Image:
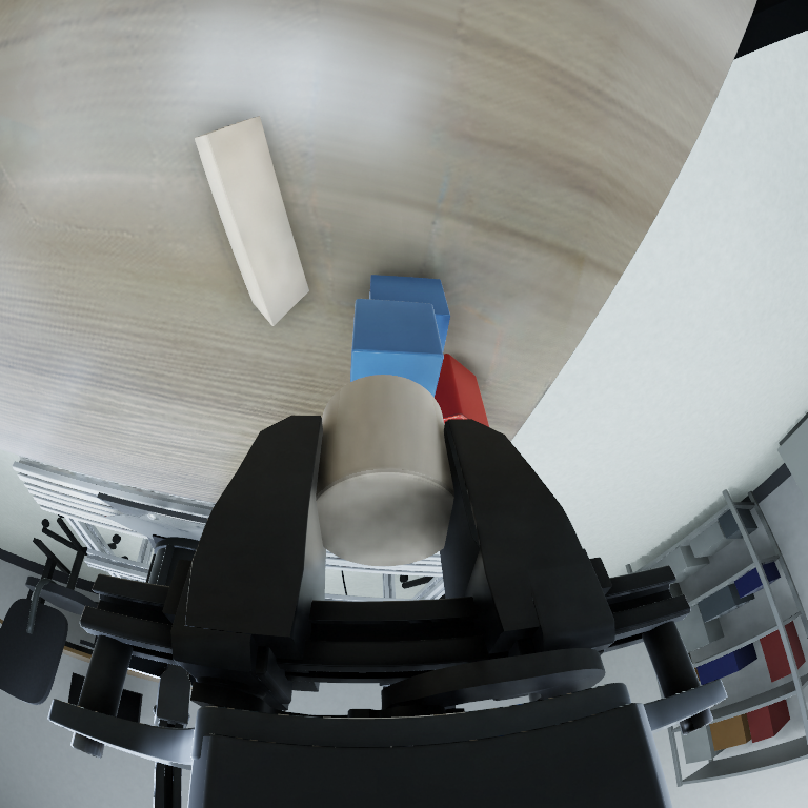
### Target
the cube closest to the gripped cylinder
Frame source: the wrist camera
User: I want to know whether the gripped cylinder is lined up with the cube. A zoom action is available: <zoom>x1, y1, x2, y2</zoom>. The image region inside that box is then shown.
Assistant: <zoom>190, 270, 580, 660</zoom>
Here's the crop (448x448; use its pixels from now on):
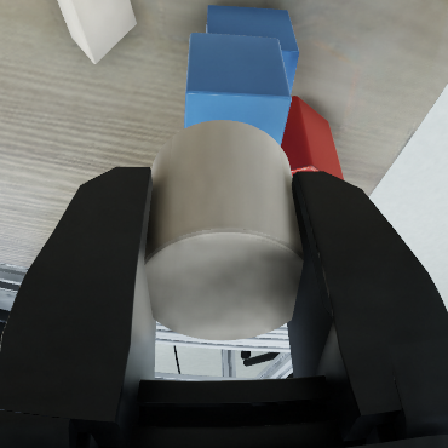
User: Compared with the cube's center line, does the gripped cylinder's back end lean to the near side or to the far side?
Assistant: near side
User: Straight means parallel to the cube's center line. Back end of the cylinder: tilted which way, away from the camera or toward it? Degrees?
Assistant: Toward the camera, 10.5°
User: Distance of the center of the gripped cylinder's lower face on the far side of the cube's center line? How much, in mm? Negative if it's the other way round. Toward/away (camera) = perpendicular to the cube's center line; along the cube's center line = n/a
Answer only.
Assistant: -13.4
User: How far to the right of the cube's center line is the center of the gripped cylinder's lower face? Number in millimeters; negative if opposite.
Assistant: -3.5
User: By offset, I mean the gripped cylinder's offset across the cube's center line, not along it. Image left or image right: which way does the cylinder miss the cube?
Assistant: Image left
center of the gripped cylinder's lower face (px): (221, 178)
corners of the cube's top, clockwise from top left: (185, 91), (293, 97), (275, 173), (181, 170)
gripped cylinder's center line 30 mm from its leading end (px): (224, 291)
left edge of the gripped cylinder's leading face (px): (152, 181)
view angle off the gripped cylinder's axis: 37.7°
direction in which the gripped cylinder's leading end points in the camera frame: [-0.06, -0.57, 0.82]
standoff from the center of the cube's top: 26.9 mm
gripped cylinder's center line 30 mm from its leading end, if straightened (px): (225, 308)
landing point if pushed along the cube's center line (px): (219, 97)
